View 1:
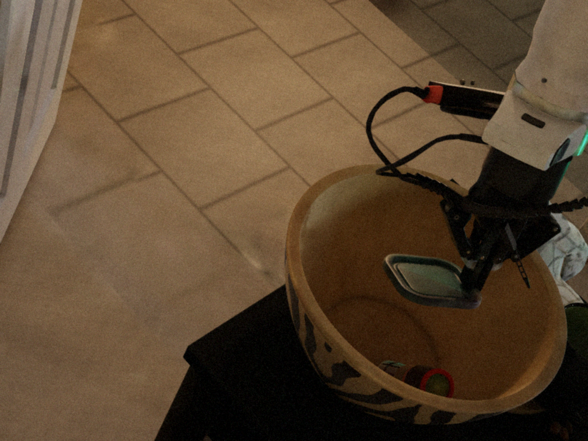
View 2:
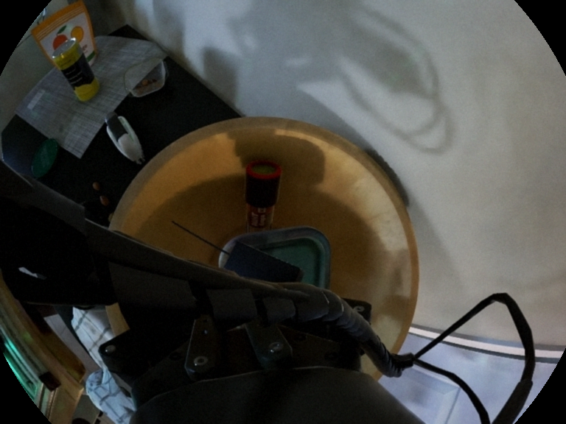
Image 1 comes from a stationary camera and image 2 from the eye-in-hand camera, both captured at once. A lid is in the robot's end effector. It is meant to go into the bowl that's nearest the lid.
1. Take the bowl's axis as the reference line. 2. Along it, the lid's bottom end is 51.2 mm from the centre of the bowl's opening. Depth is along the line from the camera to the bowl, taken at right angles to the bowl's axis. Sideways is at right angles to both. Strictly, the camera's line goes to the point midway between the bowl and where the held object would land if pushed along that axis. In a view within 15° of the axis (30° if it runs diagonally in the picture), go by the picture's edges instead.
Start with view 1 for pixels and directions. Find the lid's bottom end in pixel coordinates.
[430, 283]
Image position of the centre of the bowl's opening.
[407, 310]
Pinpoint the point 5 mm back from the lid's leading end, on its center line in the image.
[431, 279]
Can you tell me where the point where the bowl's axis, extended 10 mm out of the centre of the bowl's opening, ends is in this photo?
[410, 305]
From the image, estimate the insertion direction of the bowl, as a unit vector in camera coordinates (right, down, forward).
[-0.33, 0.63, 0.70]
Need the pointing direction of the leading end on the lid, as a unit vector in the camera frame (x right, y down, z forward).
[-0.24, 0.88, 0.41]
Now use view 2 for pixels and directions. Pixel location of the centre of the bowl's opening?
[270, 277]
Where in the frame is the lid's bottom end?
[278, 281]
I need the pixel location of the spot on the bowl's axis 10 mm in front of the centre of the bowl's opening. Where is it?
[272, 278]
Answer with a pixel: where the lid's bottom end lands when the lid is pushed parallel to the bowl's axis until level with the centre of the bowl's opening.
[267, 277]
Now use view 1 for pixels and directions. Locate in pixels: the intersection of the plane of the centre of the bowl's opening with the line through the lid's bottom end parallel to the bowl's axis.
[410, 311]
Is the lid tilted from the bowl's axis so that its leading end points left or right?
right
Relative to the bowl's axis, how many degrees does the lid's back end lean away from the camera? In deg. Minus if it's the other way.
17
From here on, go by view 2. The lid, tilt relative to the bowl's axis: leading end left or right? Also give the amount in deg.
4 deg left
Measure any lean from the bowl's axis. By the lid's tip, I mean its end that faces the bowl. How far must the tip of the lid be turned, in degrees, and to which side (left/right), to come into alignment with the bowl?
4 degrees, right
